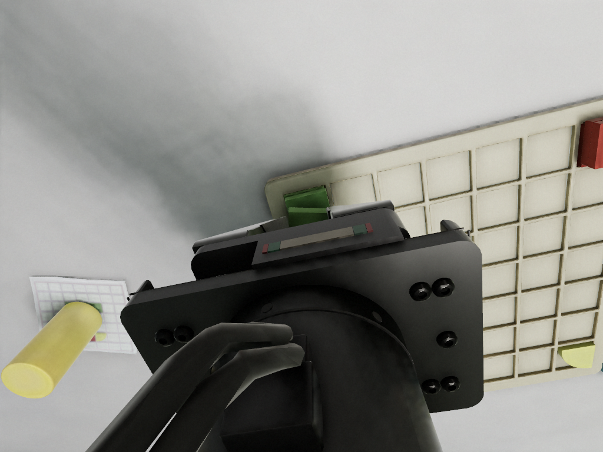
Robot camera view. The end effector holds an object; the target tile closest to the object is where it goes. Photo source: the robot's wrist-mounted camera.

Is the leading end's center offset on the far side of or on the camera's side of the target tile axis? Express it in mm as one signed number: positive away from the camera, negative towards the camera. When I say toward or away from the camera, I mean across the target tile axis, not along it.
+3.1
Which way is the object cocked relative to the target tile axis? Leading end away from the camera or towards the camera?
towards
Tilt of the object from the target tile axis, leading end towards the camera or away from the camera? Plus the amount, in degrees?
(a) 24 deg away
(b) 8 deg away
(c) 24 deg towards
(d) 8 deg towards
d
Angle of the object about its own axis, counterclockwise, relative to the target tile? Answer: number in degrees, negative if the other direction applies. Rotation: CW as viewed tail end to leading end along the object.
-17
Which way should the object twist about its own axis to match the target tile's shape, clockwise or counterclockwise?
counterclockwise
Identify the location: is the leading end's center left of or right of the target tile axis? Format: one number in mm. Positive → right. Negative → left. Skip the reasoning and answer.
-0.6
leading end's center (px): x=309, y=226
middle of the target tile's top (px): x=310, y=214
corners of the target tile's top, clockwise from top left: x=284, y=200, x=326, y=190, x=335, y=228, x=295, y=237
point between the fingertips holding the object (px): x=310, y=222
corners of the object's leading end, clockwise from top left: x=288, y=207, x=333, y=208, x=329, y=244, x=288, y=243
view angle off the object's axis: 33 deg
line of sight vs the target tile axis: 23 deg
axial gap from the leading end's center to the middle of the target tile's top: 9.7 mm
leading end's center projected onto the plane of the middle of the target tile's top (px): x=309, y=219
